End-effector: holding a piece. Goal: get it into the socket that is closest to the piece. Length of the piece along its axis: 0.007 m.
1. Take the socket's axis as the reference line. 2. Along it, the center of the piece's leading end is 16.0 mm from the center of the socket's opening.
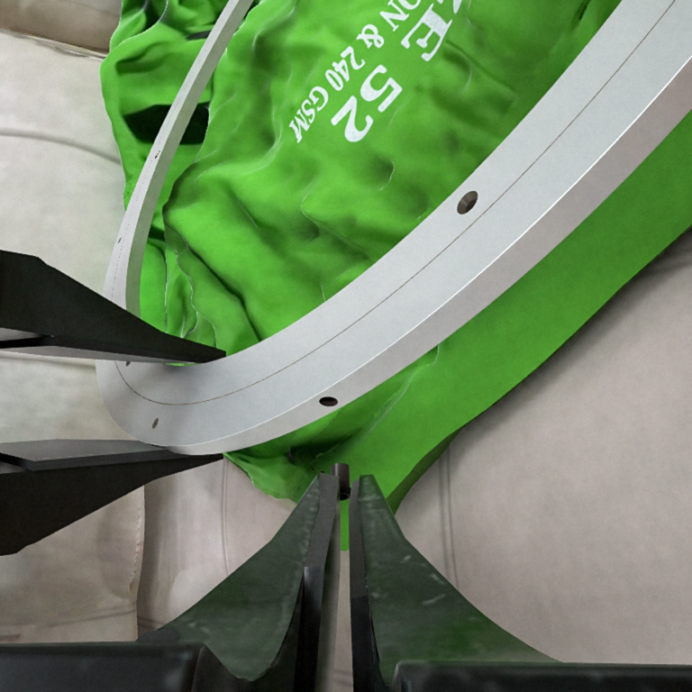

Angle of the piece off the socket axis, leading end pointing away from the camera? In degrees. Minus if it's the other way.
0
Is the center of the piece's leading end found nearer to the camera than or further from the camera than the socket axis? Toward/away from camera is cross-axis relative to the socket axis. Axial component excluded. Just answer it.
Further
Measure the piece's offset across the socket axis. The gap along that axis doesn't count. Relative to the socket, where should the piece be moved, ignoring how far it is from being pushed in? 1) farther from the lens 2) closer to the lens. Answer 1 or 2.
2
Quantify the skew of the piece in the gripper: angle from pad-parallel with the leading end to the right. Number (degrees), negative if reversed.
-3
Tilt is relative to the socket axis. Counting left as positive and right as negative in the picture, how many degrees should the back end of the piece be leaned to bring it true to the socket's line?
5°
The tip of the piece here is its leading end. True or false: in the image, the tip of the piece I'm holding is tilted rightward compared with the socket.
False
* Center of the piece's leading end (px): (340, 467)
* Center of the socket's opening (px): (328, 401)
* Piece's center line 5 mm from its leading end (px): (340, 488)
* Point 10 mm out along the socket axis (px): (326, 439)
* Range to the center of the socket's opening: 16.3 cm
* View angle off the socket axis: 58 deg
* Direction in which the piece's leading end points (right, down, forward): [-0.04, -0.81, 0.59]
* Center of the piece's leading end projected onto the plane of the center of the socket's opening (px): (343, 405)
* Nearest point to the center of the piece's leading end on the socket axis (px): (324, 463)
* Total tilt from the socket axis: 5 deg
